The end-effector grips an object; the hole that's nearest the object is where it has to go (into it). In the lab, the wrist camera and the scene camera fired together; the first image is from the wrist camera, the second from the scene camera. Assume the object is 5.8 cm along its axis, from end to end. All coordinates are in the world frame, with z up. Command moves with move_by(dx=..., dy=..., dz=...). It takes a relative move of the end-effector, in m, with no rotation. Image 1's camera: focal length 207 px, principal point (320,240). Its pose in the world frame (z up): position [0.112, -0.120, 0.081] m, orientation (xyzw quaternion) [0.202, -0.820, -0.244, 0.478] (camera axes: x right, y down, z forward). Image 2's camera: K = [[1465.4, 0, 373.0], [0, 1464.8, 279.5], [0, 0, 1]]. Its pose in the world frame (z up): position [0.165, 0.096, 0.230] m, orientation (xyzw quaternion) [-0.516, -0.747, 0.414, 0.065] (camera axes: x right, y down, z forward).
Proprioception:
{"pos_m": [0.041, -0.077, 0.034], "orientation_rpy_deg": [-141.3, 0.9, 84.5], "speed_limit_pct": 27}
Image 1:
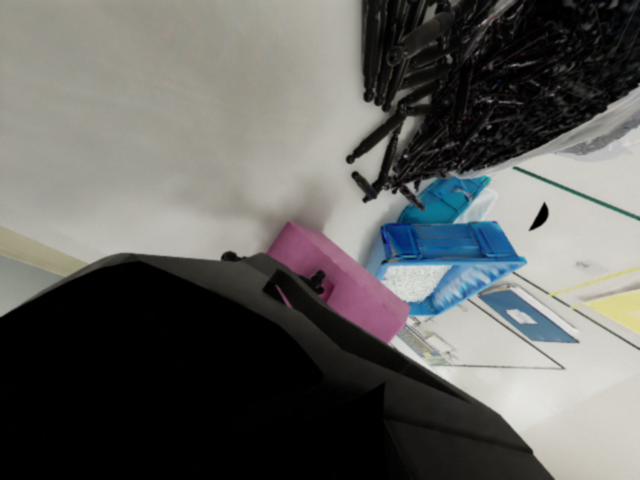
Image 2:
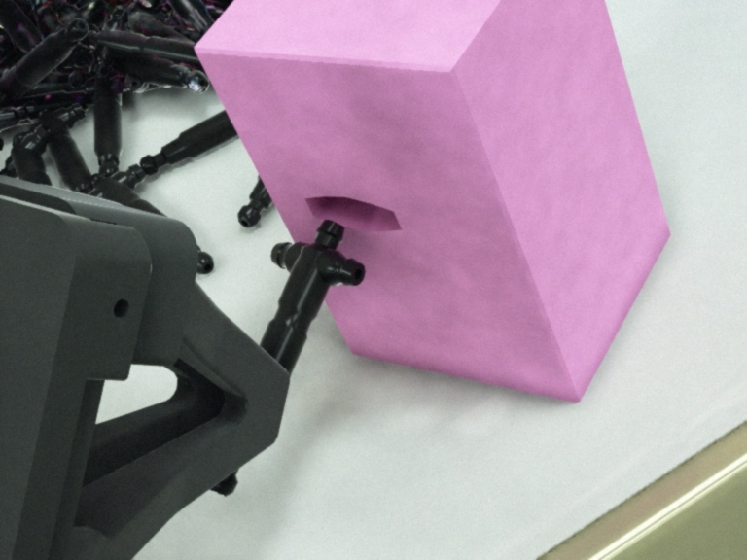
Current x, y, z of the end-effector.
[0.041, -0.077, 0.034]
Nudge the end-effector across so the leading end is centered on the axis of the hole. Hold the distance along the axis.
move_by(dx=0.000, dy=0.004, dz=0.002)
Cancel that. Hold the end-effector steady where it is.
move_by(dx=0.000, dy=0.000, dz=0.000)
